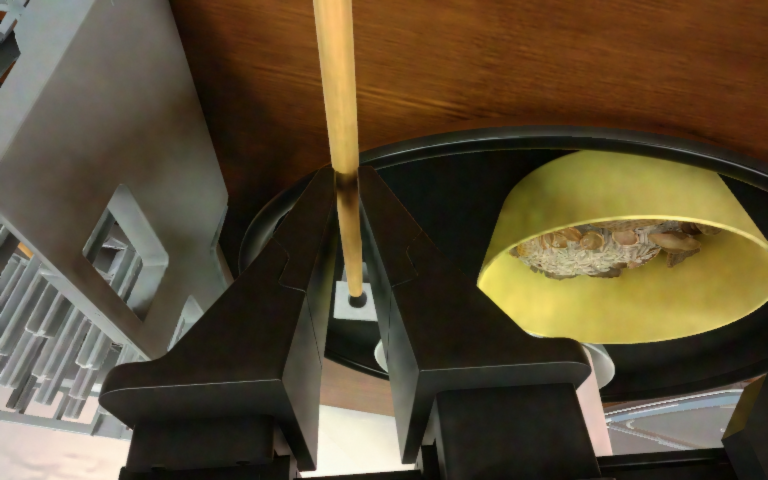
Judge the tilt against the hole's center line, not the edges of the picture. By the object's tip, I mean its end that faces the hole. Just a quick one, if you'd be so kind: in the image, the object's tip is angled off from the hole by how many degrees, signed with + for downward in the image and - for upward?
+12°
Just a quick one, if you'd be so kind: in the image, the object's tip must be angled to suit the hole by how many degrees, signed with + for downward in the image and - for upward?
-12°
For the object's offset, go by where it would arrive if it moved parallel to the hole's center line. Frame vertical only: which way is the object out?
Toward the top
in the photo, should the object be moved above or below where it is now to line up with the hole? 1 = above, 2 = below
2
